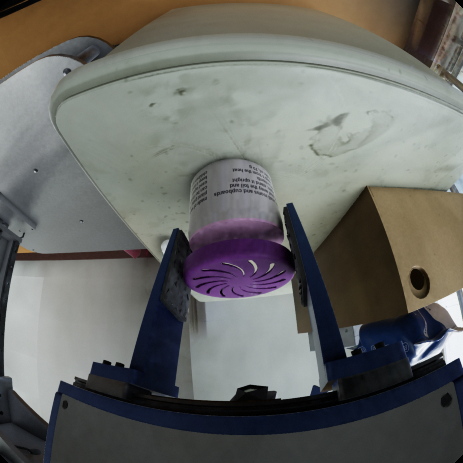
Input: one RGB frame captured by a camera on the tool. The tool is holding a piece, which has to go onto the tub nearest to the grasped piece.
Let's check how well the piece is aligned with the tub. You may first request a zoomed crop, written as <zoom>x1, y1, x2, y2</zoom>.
<zoom>160, 150, 310, 300</zoom>
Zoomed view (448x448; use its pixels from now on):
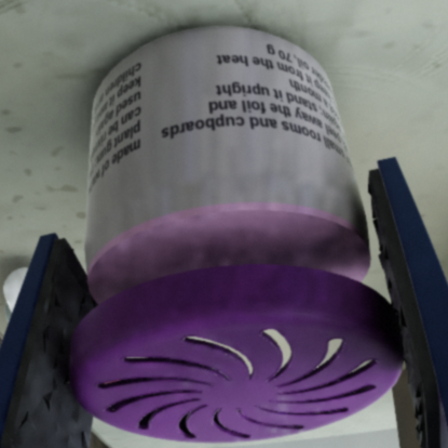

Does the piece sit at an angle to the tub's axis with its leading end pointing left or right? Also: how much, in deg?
right, 1°
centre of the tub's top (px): [230, 282]
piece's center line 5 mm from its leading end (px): [237, 378]

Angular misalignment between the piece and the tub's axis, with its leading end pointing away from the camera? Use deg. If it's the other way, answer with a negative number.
7

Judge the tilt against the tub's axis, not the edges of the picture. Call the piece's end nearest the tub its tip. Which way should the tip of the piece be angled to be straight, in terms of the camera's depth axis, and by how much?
Toward the camera, 7°
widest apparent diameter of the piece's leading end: 329 px
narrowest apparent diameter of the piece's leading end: 146 px
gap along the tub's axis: 15.1 mm
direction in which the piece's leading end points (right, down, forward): [-0.05, -0.82, 0.57]
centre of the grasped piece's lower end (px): [235, 354]
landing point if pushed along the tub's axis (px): [228, 282]
